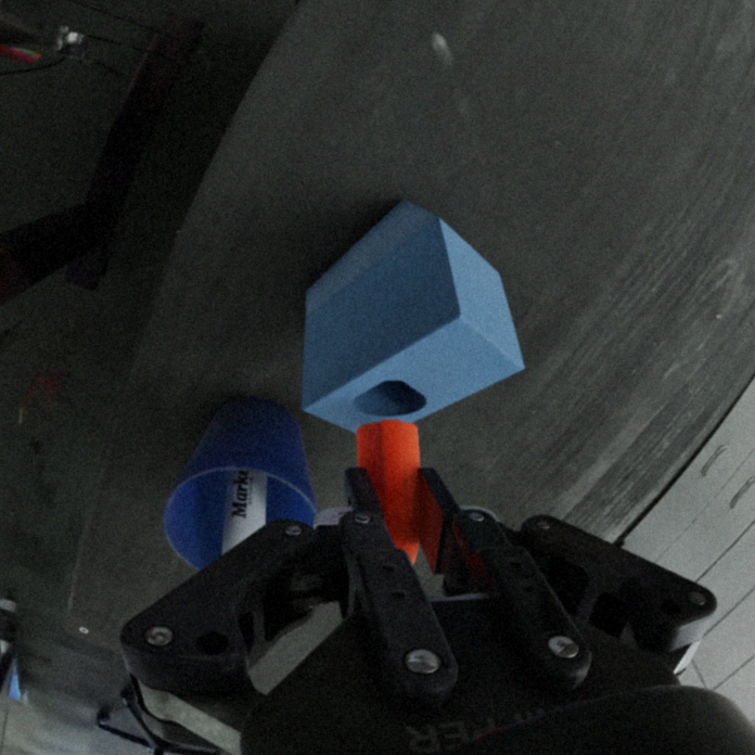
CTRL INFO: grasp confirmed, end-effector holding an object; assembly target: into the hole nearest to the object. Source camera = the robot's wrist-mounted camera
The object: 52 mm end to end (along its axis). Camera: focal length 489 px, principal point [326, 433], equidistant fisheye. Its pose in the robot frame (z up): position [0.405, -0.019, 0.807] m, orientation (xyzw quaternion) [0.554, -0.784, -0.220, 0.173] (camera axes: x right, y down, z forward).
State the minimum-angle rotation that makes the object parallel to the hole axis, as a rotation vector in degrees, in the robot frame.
[1, 7, -1]
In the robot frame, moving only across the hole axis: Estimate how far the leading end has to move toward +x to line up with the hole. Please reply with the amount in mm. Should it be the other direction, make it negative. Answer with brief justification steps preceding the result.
Move to the right ≈ 1.7 mm, along [-0.21, -0.97, 0.11]
Move away from the viewer ≈ -4.0 mm, along [-0.86, 0.14, -0.49]
x: 1.7 × -0.21 + -4.0 × -0.86 = 3.1 mm
Answer: +3.1
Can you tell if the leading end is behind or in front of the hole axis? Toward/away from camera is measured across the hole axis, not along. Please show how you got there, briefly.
Leading end at [386, 428], hole at [389, 401]
Gap along the axis ≈ 9.0 mm
Pushed straight in, it lands at [385, 407]
Its miss has a component of 5.5 px away from the viewer
Scale that way ≈ 1.38 px/mm
Offset = 5.5 / 1.38 = 4.0 mm
Answer: Behind
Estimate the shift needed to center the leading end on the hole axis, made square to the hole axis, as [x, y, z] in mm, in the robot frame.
[3.1, -2.2, 2.1]
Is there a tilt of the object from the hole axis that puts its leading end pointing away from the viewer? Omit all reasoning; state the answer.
No
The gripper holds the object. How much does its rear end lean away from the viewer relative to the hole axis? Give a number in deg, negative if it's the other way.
+7
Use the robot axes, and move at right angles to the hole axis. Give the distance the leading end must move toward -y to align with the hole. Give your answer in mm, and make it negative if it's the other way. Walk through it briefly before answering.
Move to the right ≈ 1.7 mm, along [-0.21, -0.97, 0.11]
Move away from the viewer ≈ -4.0 mm, along [-0.86, 0.14, -0.49]
y: 1.7 × -0.97 + -4.0 × 0.14 = -2.2 mm
Answer: +2.2
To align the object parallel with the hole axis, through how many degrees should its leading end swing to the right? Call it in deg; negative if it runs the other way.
0
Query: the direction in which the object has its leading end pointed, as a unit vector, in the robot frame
[0.56, -0.21, -0.80]
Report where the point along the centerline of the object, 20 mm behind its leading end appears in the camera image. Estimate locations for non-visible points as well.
[389, 480]
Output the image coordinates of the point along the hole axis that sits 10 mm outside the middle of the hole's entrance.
[391, 425]
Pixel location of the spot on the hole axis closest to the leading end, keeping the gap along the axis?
[391, 422]
